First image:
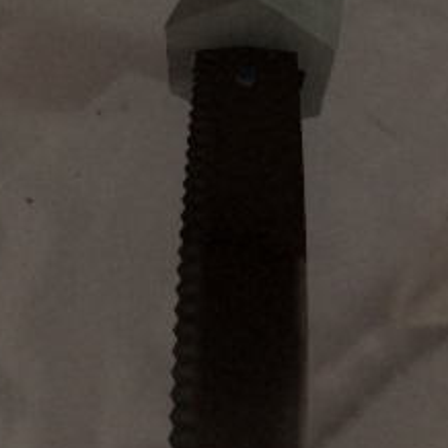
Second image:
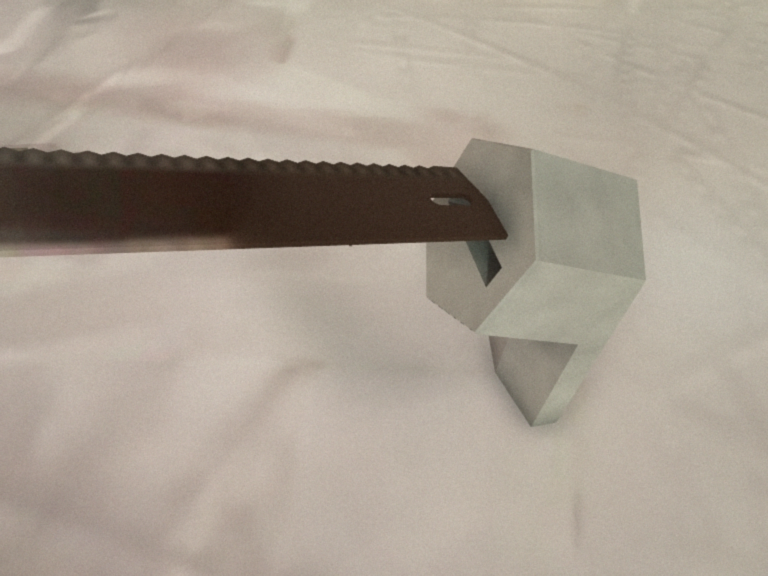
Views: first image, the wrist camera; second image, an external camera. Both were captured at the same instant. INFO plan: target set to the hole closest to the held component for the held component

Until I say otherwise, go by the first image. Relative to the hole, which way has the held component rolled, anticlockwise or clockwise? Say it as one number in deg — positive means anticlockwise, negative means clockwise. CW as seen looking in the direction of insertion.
2.5
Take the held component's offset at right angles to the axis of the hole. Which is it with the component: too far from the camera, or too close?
Too close to the camera, 9 mm.
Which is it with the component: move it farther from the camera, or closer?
Move it farther from the camera, 9 mm.
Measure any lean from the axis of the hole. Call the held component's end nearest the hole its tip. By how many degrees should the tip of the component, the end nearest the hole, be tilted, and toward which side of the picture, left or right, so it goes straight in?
10.5° to the right
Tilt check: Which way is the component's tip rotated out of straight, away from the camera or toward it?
The tip is rotated 3.4° toward the camera.
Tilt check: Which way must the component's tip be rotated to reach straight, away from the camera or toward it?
The tip must be rotated 3.4° away from the camera.
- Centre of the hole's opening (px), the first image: (247, 70)
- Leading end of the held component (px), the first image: (246, 47)
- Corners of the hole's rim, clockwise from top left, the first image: (190, 54), (305, 71), (302, 89), (190, 72)
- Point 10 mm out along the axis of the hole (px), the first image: (240, 91)
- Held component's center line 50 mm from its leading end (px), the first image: (243, 196)
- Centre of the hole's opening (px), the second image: (472, 231)
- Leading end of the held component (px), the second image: (486, 201)
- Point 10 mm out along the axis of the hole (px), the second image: (439, 225)
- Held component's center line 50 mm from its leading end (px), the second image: (289, 200)
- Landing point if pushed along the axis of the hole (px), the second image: (491, 203)
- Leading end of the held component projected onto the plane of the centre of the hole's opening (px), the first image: (247, 44)
